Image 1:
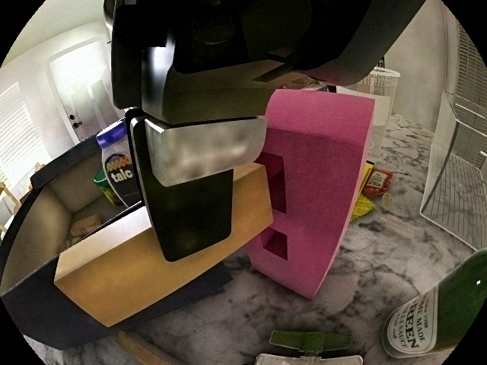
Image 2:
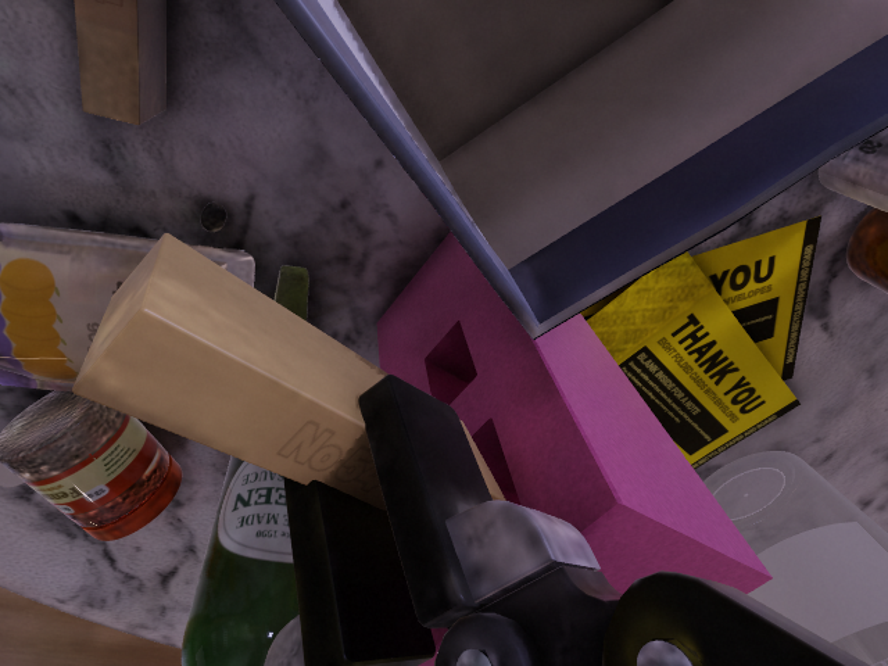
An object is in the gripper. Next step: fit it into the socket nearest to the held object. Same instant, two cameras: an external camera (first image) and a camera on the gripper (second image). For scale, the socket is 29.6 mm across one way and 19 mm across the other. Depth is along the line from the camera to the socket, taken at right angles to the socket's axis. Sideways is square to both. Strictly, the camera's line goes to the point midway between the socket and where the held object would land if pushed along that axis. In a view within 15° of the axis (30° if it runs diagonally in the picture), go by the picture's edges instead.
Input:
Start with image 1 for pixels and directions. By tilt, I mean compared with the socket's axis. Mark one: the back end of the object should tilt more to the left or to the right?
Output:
right

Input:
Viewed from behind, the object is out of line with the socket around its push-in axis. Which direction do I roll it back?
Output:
Clockwise

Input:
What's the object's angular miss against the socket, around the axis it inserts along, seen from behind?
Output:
8 degrees counterclockwise

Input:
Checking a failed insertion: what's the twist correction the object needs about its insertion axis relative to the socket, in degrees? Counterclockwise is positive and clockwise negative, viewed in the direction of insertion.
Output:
-8°

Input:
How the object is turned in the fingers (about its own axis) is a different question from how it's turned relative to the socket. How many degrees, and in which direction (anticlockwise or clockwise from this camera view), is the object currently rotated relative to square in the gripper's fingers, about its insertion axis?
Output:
9°, anticlockwise

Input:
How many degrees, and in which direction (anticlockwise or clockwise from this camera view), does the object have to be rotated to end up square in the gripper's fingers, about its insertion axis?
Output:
9°, clockwise
